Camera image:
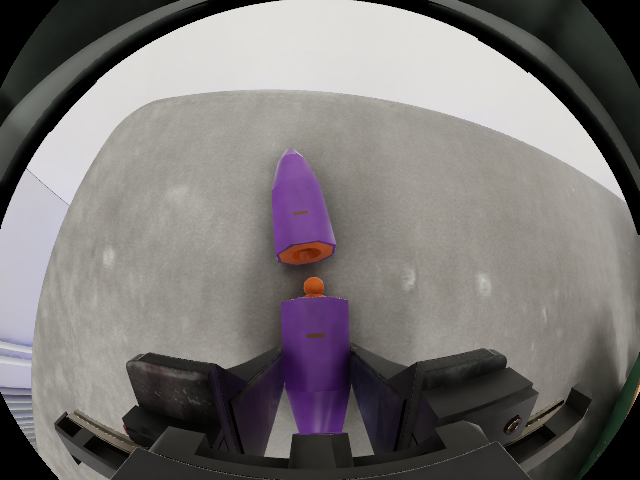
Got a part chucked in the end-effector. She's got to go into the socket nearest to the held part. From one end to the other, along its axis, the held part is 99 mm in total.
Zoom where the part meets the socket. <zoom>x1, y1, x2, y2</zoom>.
<zoom>230, 210, 360, 340</zoom>
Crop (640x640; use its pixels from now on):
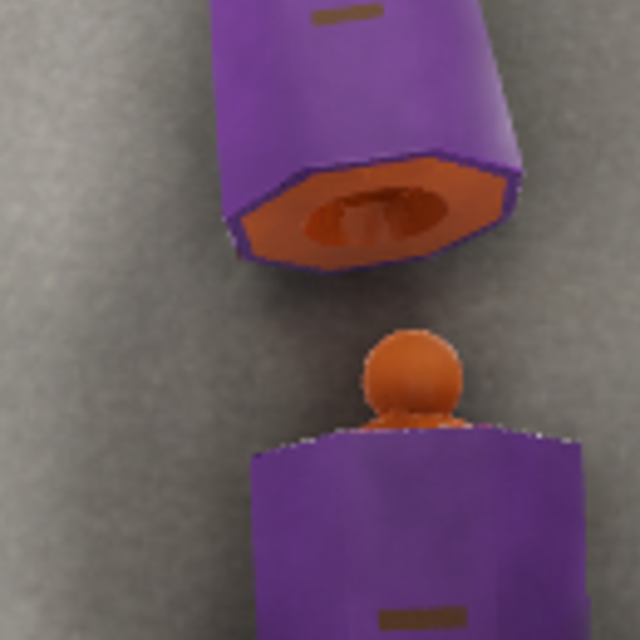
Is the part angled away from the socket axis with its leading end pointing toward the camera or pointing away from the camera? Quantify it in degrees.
Away, 3 degrees
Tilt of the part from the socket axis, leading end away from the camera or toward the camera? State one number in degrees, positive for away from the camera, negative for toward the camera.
3
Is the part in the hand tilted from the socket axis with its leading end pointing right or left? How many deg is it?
Right, 7 degrees
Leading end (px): (411, 332)
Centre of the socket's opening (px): (376, 218)
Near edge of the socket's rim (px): (371, 191)
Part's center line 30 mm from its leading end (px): (422, 602)
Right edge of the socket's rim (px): (447, 205)
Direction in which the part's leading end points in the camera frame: [-0.05, -0.89, 0.45]
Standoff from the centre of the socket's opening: 14.6 mm
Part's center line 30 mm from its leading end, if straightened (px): (459, 599)
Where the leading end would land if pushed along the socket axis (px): (390, 211)
